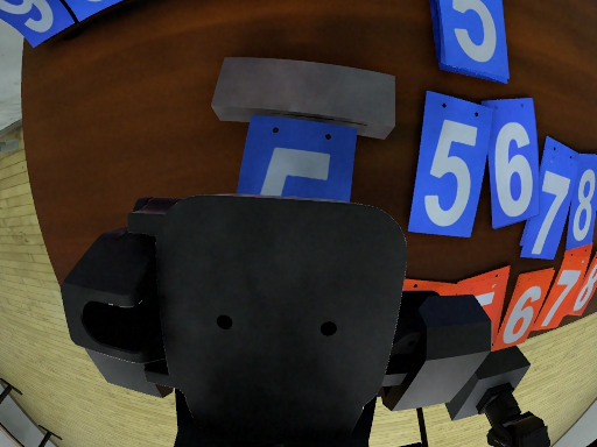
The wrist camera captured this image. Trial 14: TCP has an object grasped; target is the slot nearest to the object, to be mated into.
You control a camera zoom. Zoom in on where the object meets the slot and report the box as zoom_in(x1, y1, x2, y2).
zoom_in(200, 0, 450, 250)
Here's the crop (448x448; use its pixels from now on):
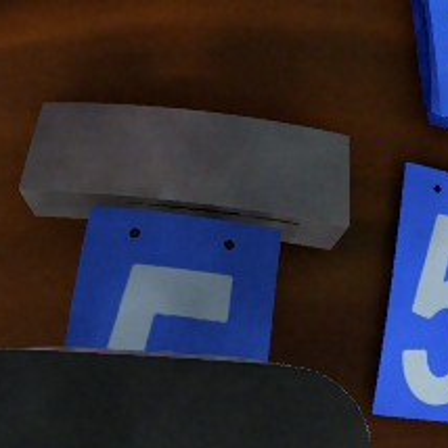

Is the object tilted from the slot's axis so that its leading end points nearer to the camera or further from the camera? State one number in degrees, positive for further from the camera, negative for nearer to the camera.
1

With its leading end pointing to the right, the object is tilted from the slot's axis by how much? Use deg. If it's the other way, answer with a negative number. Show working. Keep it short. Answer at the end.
Leading end at (185, 213)
50 mm back along its center line: (171, 330)
If it were straight, that would be at (169, 331)
The difference has a component of 1.4 px to the right
At about 2.65 px/mm, that's 1.4 / 2.65 = 0.5 mm
Its back end leans asin(0.5 / 50) = 1° that way, so its leading end points to the left
So: -1

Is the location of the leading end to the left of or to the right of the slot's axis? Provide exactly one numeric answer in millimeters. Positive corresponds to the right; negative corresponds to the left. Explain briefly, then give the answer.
Leading end at (185, 213), slot at (205, 210)
Gap along the axis ≈ 4.0 mm
Pushed straight in, it lands at (186, 204)
Its miss has a component of 19.8 px to the left
Scale that way ≈ 2.45 px/mm
Offset = 19.8 / 2.45 = 8.1 mm
So: -8.1

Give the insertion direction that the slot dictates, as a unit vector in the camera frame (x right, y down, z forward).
[0.12, -0.99, 0.08]

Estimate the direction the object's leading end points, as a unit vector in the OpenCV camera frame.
[0.11, -0.99, 0.09]
